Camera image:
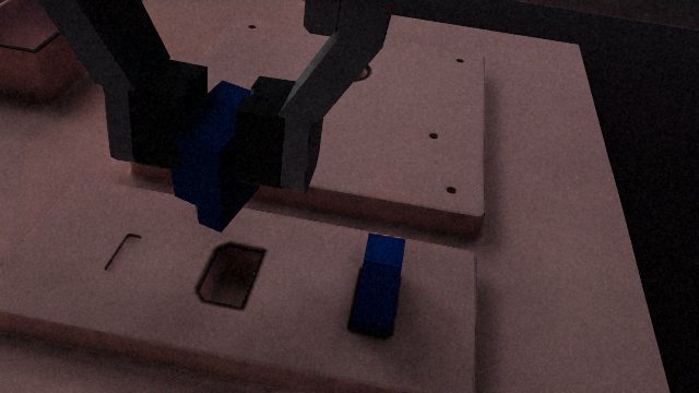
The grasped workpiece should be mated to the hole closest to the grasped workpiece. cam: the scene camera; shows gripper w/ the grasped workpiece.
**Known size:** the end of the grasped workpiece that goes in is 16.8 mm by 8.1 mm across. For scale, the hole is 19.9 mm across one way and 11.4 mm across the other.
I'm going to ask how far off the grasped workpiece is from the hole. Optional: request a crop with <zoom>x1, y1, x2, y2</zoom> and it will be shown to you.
<zoom>60, 40, 380, 360</zoom>
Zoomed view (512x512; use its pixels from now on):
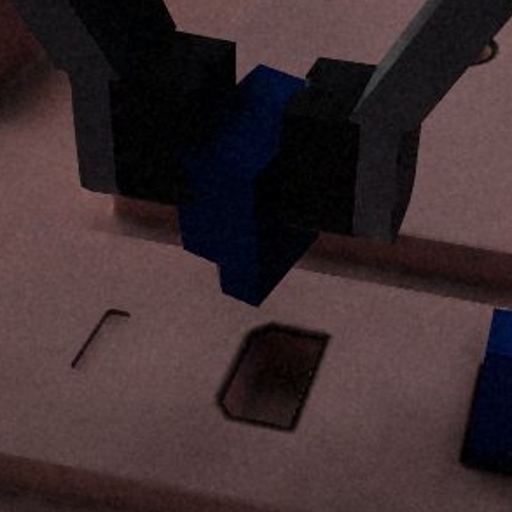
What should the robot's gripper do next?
Tilt the grasped workpiece's top 5° away from the camera, pivoting on its bottom. Turn it 15° counterclockwise, as seen from its top. Then push it straight in.
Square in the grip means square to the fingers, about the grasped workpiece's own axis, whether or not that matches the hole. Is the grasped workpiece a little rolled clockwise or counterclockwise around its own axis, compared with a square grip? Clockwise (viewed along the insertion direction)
clockwise
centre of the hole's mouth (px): (272, 372)
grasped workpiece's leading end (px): (265, 260)
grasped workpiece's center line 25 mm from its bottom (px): (258, 122)
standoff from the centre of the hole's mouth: 22.9 mm
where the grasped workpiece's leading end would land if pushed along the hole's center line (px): (269, 372)
